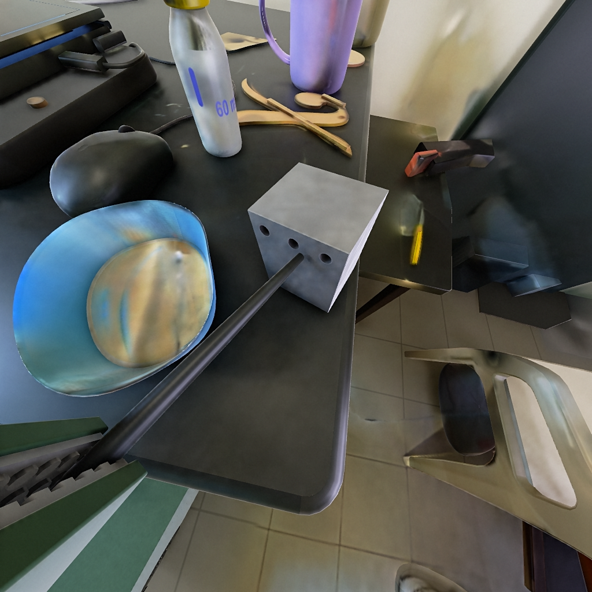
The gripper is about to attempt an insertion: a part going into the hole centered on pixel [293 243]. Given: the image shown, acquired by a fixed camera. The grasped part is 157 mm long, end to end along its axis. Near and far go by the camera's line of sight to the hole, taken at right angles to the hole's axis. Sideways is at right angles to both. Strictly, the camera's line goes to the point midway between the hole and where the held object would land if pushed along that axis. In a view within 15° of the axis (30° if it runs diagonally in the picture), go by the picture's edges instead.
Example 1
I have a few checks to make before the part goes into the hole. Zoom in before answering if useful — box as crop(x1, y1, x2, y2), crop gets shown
crop(250, 210, 350, 310)
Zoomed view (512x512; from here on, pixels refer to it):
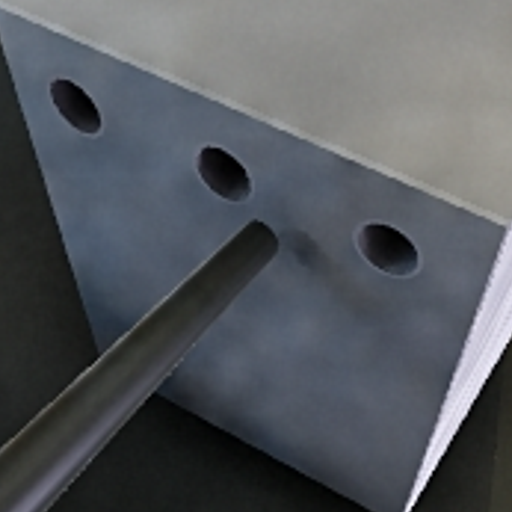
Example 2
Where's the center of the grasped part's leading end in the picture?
(267, 232)
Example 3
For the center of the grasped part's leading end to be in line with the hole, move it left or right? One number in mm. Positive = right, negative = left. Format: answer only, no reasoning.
-6.3
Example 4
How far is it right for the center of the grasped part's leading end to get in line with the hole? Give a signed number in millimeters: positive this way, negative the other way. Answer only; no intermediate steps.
-6.3
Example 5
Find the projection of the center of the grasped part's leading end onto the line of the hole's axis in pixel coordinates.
(214, 184)
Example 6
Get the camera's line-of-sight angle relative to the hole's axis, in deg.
56 degrees
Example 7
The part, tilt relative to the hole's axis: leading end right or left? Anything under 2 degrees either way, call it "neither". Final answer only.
right
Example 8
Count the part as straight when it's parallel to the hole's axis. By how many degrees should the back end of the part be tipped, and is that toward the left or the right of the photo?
6°, toward the right.
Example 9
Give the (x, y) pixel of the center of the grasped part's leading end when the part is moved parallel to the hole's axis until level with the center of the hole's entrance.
(275, 222)
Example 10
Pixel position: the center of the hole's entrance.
(223, 174)
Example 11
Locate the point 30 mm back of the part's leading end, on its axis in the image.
(39, 464)
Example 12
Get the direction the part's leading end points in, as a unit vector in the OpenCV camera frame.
[0.59, -0.68, 0.44]
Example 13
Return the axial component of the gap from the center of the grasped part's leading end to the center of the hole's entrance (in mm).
1.4 mm
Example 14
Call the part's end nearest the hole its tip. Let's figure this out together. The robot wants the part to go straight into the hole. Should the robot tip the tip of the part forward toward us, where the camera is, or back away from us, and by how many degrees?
Forward toward us, 4 degrees.
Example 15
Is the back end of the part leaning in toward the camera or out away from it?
toward
